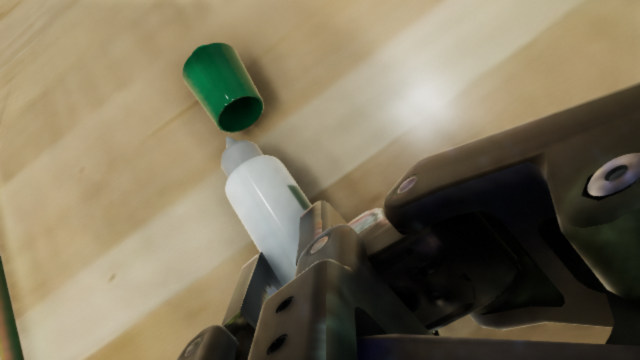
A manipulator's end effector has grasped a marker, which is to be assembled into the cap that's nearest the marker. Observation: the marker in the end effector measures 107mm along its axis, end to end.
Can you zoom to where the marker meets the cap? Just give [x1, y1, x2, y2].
[130, 60, 330, 260]
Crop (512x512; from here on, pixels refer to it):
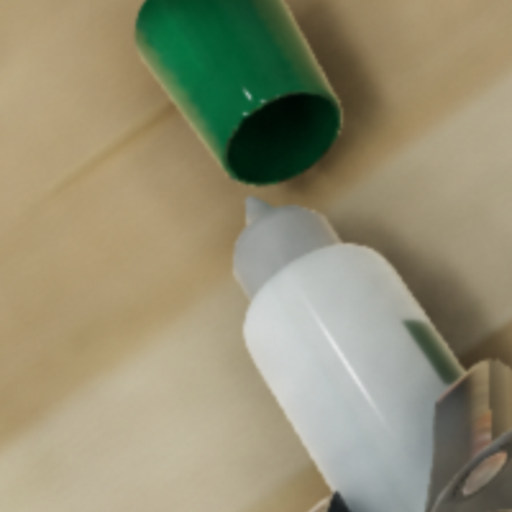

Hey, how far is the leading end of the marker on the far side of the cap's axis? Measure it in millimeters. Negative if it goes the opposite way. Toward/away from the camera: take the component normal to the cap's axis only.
0

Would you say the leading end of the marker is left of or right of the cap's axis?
Left

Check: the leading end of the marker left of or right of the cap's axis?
Left

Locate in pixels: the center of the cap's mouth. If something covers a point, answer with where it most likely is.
(283, 139)

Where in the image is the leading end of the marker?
(249, 199)

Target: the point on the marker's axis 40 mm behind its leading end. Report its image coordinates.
(428, 476)

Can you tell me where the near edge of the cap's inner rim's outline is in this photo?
(263, 104)

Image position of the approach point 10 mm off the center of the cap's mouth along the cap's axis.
(322, 200)

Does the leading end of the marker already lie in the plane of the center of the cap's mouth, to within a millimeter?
No

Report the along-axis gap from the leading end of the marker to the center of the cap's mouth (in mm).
5 mm

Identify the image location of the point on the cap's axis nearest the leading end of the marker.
(300, 166)

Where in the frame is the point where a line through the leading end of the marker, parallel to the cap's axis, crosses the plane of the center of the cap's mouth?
(232, 171)
